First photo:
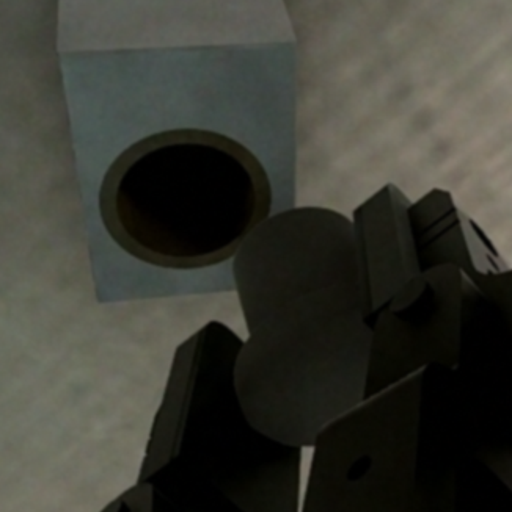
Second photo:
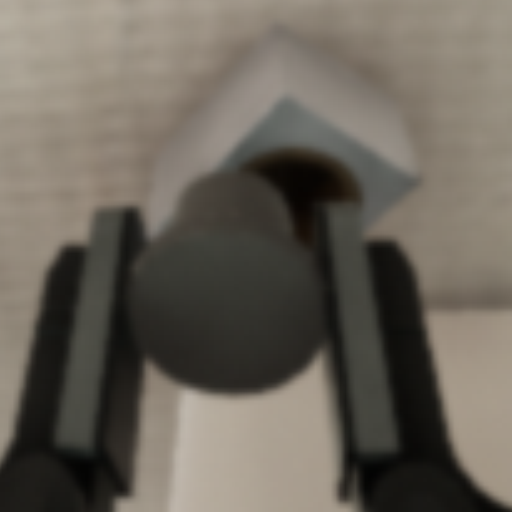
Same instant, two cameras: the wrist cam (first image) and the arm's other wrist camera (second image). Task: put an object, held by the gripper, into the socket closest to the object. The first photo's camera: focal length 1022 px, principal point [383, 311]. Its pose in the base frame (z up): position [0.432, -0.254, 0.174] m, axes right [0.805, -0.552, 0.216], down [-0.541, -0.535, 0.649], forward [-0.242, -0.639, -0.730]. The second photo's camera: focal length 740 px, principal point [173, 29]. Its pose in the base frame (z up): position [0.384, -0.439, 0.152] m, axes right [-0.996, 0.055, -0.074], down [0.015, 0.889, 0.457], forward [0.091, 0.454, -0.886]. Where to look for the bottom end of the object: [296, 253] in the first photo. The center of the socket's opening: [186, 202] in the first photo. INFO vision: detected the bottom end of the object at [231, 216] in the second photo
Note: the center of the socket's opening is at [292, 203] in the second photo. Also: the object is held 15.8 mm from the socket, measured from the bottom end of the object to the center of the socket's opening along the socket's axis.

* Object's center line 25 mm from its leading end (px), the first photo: [341, 370]
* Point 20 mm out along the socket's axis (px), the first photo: [196, 276]
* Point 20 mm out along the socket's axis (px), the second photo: [299, 275]
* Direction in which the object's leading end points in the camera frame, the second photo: [0.10, -0.32, 0.94]
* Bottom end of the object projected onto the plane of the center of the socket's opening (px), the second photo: [231, 164]
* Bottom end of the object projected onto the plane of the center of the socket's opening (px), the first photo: [281, 197]

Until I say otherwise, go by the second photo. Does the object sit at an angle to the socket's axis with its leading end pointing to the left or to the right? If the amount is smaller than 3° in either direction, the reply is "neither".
neither

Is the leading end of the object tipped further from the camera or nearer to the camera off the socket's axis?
Further

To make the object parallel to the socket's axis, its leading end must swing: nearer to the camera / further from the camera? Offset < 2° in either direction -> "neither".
Nearer

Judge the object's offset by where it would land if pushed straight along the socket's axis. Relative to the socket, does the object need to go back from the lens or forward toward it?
Back from the lens, 10.6 mm.

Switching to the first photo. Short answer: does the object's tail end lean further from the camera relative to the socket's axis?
Yes
